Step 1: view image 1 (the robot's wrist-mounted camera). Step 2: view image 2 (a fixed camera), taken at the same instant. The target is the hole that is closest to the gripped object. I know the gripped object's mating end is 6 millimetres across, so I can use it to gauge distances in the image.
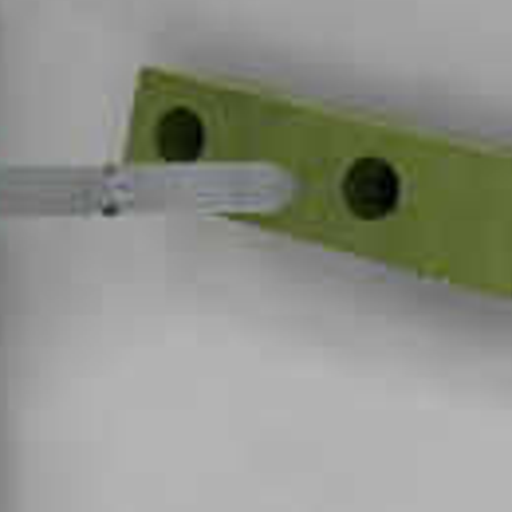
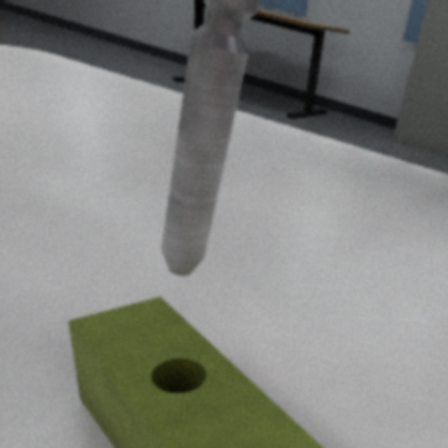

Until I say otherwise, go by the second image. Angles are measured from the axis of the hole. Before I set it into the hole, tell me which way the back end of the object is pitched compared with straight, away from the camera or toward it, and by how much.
Toward the camera by 6°
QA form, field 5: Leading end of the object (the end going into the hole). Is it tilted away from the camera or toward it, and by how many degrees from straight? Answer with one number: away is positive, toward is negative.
6°
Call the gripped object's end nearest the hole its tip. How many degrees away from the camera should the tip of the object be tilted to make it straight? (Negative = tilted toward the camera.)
-6°
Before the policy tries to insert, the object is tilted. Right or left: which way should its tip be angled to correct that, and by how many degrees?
Right, 7 degrees
